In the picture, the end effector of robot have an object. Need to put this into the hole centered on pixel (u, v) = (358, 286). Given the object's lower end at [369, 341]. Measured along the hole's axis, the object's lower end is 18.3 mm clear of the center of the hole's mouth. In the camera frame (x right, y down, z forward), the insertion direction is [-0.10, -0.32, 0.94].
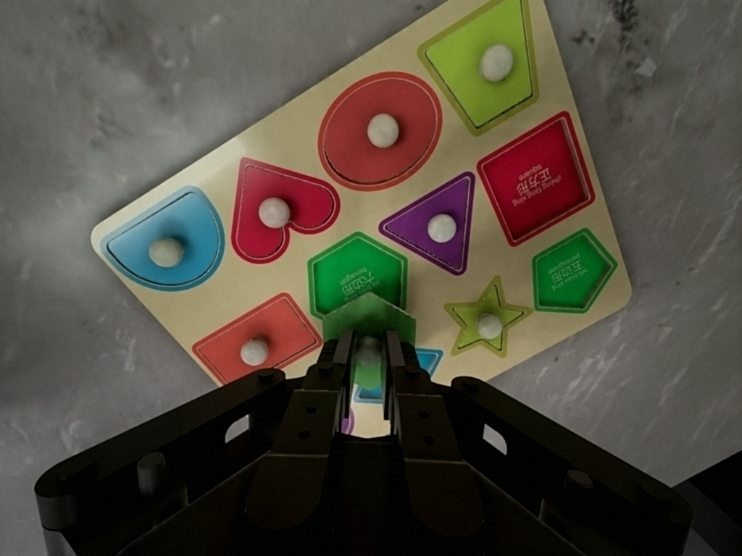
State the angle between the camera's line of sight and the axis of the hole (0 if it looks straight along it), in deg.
20.4 deg
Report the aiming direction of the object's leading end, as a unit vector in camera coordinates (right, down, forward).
[0.01, -0.26, 0.97]
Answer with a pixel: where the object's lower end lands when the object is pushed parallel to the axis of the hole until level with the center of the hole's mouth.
[365, 324]
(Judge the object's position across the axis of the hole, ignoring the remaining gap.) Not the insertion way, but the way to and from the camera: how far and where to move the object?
21.9 mm closer to the camera
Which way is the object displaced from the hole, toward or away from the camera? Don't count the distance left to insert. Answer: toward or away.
away
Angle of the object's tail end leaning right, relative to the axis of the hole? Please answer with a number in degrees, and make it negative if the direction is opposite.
-5.7
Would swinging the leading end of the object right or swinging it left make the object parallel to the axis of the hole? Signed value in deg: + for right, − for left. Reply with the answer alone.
-5.7
